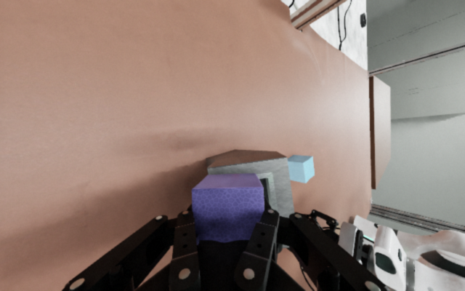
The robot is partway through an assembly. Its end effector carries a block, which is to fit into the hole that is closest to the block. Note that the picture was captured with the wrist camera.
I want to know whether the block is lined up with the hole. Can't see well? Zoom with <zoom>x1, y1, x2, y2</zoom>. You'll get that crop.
<zoom>150, 110, 300, 260</zoom>
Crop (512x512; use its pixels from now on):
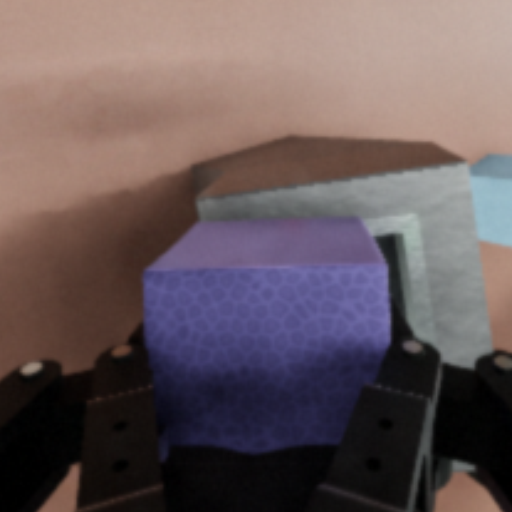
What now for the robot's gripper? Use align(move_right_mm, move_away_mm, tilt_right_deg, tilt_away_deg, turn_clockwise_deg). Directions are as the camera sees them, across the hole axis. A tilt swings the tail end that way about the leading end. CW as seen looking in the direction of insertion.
align(18.7, 8.3, -2, 5, -6)
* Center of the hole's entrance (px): (330, 326)
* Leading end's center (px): (281, 303)
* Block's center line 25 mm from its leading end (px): (277, 332)
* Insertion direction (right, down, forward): [0.10, -0.07, 0.99]
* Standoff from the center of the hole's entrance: 4 mm
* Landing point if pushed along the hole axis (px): (282, 297)
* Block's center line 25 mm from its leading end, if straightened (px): (273, 339)
